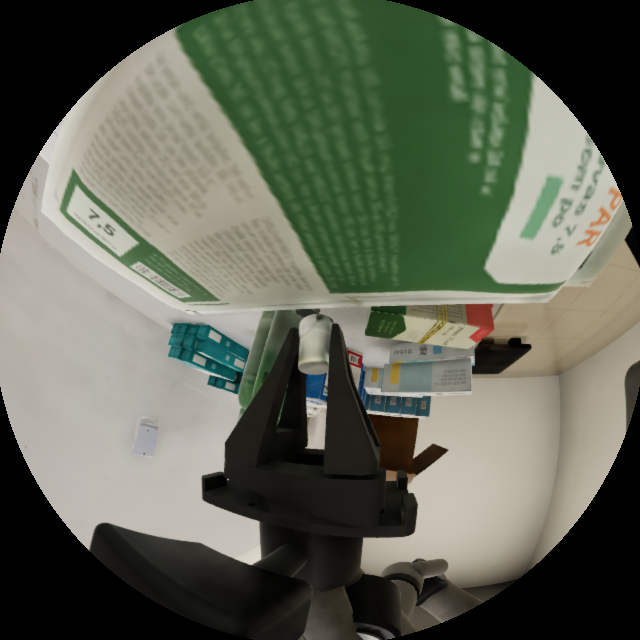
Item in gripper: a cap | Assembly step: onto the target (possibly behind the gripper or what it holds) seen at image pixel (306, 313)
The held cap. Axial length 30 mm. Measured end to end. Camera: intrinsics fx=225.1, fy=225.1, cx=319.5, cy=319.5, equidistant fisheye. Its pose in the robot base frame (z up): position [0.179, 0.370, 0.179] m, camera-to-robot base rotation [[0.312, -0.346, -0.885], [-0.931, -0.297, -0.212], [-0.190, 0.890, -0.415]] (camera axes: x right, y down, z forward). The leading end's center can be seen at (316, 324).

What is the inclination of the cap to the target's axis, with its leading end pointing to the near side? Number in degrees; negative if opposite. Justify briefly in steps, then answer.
If it were straight, the cap would be seen about 67° from end-on
It's seen about 54° from end-on
Its back end leans 67 - 54 = 13° to the near side, so its leading end points to the far side
Answer: -13
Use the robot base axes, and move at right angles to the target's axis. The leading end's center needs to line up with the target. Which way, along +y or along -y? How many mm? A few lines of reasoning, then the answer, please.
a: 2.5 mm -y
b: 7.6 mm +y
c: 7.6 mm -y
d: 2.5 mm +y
Move right ≈ -7.9 mm, along [0.19, -0.98, 0.00]
Move to the far side ≈ 1.0 mm, along [-0.98, -0.19, 0.00]
y: -7.9 × -0.98 + 1.0 × -0.19 = 7.6 mm
Answer: b
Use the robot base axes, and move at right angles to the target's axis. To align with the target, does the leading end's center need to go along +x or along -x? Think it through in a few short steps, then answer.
Move right ≈ -7.9 mm, along [0.19, -0.98, 0.00]
Move to the far side ≈ 1.0 mm, along [-0.98, -0.19, 0.00]
x: -7.9 × 0.19 + 1.0 × -0.98 = -2.5 mm
Answer: -x
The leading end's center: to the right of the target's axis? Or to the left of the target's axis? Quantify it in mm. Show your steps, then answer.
Leading end at (316, 324), target at (306, 313)
Gap along the axis ≈ 6.0 mm
Pushed straight on, it lands at (318, 315)
Its miss has a component of 12.8 px right
Scale that way ≈ 1.61 px/mm
Offset = 12.8 / 1.61 = 8.0 mm
Answer: 8.0 mm right
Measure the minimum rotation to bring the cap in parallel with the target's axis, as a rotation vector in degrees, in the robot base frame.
[-4, -14, 0]
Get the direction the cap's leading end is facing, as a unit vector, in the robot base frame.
[-0.24, 0.07, -0.97]
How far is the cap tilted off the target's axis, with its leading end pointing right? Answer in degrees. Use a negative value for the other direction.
-6
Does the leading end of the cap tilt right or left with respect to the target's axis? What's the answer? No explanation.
left
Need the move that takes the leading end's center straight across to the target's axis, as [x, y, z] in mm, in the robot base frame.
[-2.5, 7.6, 0.0]
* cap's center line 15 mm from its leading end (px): (315, 345)
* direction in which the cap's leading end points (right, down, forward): [0.05, -0.80, 0.60]
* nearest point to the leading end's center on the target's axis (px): (303, 321)
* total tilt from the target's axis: 14 degrees
